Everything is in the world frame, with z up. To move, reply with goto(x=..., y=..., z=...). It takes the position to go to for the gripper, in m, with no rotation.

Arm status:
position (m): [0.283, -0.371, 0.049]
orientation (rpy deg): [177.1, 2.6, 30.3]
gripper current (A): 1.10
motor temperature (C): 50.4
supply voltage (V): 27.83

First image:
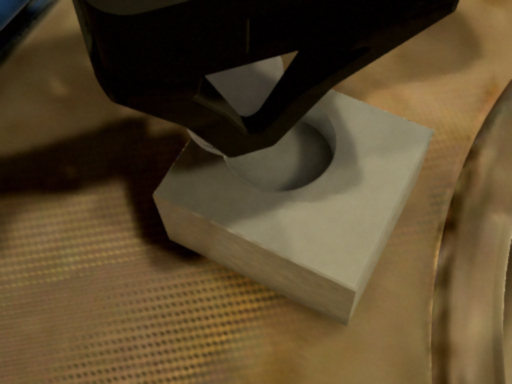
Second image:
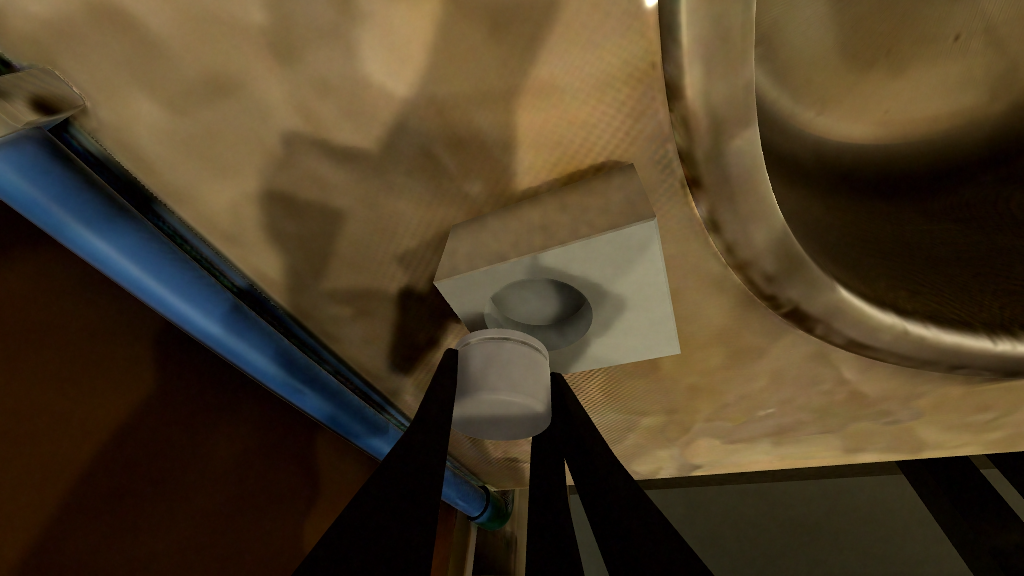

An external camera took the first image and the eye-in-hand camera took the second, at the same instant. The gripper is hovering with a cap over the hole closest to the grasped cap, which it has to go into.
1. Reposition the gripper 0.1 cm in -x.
goto(x=0.282, y=-0.371, z=0.049)
